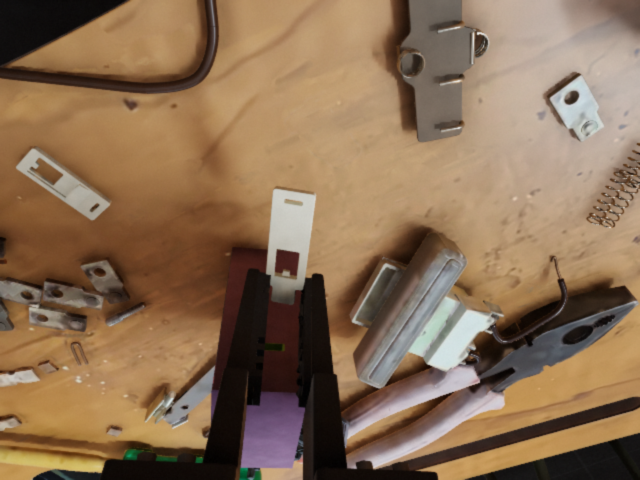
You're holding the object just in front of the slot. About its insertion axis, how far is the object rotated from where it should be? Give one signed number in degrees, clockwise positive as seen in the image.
+11°

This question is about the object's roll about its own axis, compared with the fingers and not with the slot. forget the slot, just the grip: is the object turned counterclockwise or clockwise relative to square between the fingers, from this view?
clockwise

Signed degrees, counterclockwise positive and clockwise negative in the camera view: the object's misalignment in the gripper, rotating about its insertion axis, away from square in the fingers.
-9°

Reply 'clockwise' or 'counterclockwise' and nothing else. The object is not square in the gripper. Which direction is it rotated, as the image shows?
clockwise

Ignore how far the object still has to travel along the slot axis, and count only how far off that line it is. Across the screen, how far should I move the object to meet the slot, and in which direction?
4.2 mm to the left

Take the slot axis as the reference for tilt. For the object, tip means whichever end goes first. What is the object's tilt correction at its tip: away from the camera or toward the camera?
The tip needs 8° away from the camera.

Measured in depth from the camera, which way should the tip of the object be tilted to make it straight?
Away from the camera
